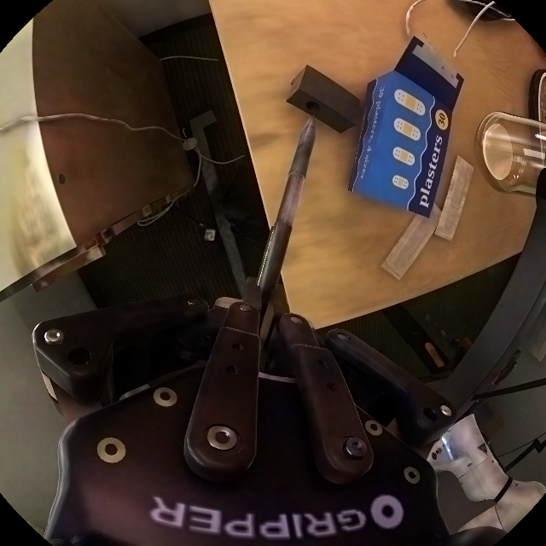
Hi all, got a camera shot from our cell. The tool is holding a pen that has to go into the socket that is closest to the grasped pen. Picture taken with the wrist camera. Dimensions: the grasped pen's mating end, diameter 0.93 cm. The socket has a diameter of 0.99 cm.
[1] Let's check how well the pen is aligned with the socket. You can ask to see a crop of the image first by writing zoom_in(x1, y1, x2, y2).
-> zoom_in(270, 70, 370, 170)
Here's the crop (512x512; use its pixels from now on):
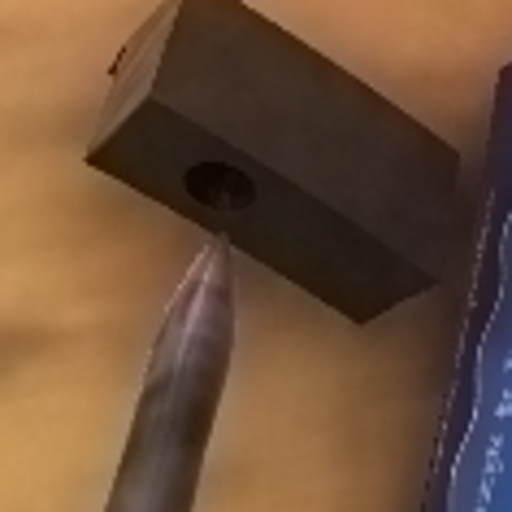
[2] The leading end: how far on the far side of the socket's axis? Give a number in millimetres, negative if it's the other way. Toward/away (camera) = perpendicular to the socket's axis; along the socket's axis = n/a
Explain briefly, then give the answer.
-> Leading end at (224, 235), socket at (220, 186)
Gap along the axis ≈ 8.7 mm
Pushed straight in, it lands at (235, 191)
Its miss has a component of 0.6 px farther from the camera
Scale that way ≈ 4.74 px/mm
Offset = 0.6 / 4.74 = 0.1 mm
=> +0.1
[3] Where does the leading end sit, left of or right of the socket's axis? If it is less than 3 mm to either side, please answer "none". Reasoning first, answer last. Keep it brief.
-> Leading end at (224, 235), socket at (220, 186)
Gap along the axis ≈ 8.7 mm
Pushed straight in, it lands at (235, 191)
Its miss has a component of 16.3 px right
Scale that way ≈ 7.51 px/mm
Offset = 16.3 / 7.51 = 2.2 mm
=> none
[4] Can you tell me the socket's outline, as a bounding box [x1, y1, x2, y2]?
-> [184, 162, 256, 210]
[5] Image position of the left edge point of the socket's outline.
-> (183, 177)
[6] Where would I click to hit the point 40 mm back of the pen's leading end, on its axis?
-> (159, 470)
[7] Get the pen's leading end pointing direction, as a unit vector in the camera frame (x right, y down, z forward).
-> [0.26, -0.96, 0.10]
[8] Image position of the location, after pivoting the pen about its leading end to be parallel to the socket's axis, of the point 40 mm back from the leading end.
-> (159, 479)
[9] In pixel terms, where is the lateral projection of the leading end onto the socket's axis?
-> (208, 230)
